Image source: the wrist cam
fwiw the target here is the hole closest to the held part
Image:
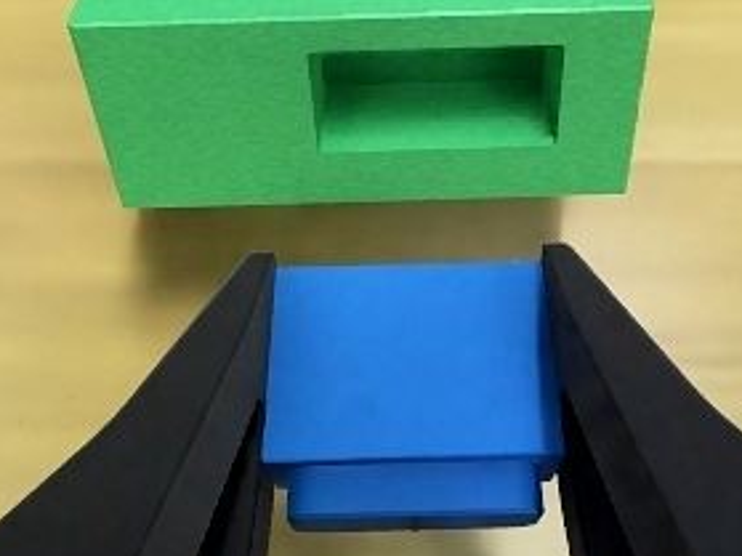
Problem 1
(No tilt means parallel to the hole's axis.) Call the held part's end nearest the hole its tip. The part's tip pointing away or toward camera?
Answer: toward
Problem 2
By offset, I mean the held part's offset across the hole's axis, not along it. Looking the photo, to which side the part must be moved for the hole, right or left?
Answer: Right
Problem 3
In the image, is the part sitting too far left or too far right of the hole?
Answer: Left
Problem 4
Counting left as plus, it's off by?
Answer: 5 mm
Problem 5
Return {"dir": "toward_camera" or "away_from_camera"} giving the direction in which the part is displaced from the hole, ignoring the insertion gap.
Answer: {"dir": "away_from_camera"}
